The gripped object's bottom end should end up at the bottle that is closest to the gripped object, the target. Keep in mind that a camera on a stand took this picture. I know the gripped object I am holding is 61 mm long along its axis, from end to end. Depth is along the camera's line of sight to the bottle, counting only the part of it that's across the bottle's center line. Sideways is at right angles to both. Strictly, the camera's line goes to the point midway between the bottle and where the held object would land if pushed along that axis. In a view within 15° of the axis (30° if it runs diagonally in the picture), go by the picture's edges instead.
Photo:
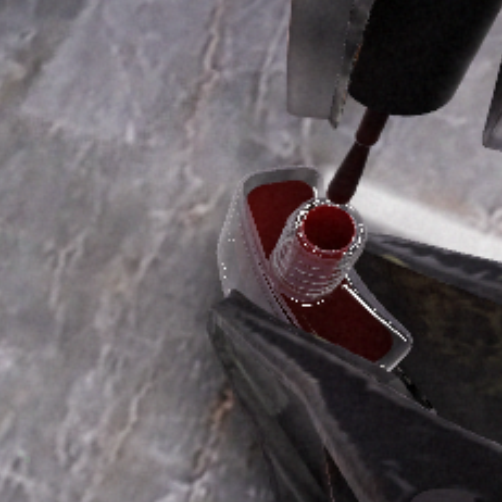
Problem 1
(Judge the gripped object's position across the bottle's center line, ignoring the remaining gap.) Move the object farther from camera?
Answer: No

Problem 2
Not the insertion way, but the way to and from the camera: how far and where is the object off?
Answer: 4.5 mm too far from the camera

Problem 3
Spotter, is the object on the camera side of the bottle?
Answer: No

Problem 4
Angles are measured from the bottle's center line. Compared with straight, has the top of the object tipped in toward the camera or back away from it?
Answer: It has tipped 10.5 degrees back away from the camera.
